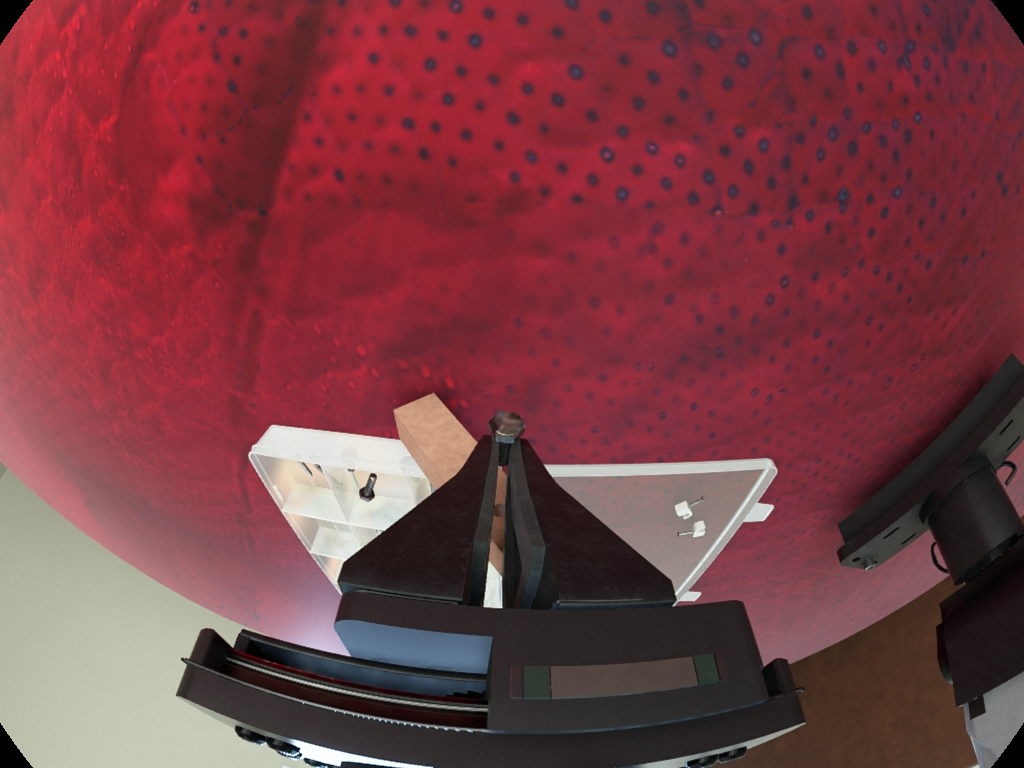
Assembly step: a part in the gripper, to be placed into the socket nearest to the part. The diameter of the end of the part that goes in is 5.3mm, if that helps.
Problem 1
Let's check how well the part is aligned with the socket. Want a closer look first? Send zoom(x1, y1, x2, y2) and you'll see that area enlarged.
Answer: zoom(420, 370, 600, 550)
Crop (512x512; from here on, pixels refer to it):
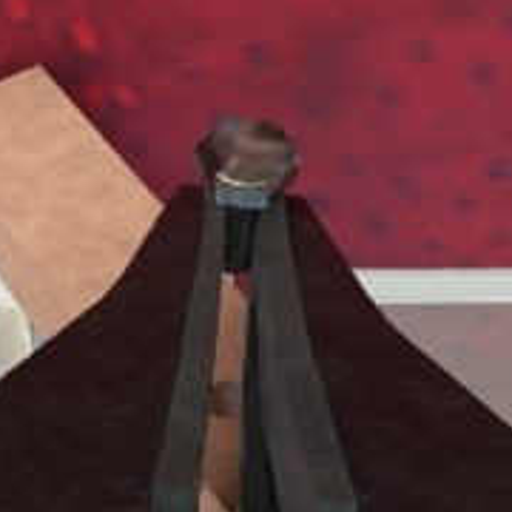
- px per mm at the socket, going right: 7.6
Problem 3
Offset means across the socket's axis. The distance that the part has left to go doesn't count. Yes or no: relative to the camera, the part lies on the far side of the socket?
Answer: Yes
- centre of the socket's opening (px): (228, 399)
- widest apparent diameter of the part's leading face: 45 px
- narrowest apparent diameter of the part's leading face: 36 px
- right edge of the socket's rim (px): (251, 399)
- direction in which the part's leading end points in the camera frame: [-0.09, 0.70, 0.70]
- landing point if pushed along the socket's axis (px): (232, 385)
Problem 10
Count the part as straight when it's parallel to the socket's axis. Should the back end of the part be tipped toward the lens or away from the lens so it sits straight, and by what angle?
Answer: Away from the lens, 6°
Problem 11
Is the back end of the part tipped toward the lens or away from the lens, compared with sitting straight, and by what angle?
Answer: Toward the lens, 6°
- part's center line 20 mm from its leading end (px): (248, 153)
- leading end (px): (233, 260)
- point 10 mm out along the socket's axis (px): (228, 356)
